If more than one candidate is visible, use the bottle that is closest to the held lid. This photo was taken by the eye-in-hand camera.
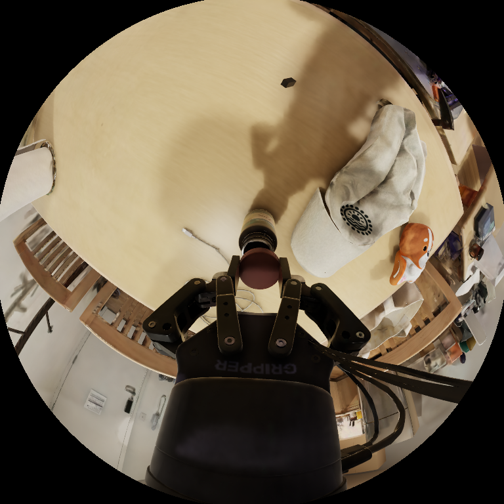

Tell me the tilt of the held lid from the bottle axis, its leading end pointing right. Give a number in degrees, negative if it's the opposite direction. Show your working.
Leading end at (259, 266)
10 mm back along its center line: (259, 271)
If it were straight, that would be at (259, 273)
The difference has a component of 0.0 px right
At about 1.06 px/mm, that's 0.0 / 1.06 = 0.0 mm
Its tail end leans asin(0.0 / 10) = 0° that way
=> 0
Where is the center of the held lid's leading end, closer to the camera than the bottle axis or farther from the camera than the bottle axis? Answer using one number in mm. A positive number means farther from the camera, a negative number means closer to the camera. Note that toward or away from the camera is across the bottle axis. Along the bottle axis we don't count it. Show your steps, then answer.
Leading end at (259, 266), bottle at (257, 253)
Gap along the axis ≈ 23.4 mm
Pushed straight on, it lands at (260, 254)
Its miss has a component of 0.2 px farther from the camera
Scale that way ≈ 0.77 px/mm
Offset = 0.2 / 0.77 = 0.3 mm
=> 0.3
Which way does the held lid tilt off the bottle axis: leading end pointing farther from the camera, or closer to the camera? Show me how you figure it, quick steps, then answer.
If it were straight, the held lid would be seen about 37° from end-on
It's seen about 28° from end-on
Its tail end leans 37 - 28 = 9° closer to the camera, so its leading end points farther from the camera
=> farther
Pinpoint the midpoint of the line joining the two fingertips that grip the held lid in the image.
(259, 264)
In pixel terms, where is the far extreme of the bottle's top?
(256, 266)
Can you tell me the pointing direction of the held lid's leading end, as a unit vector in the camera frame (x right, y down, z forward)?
[0.05, -0.39, 0.92]
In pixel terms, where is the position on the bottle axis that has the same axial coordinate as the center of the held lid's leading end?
(256, 266)
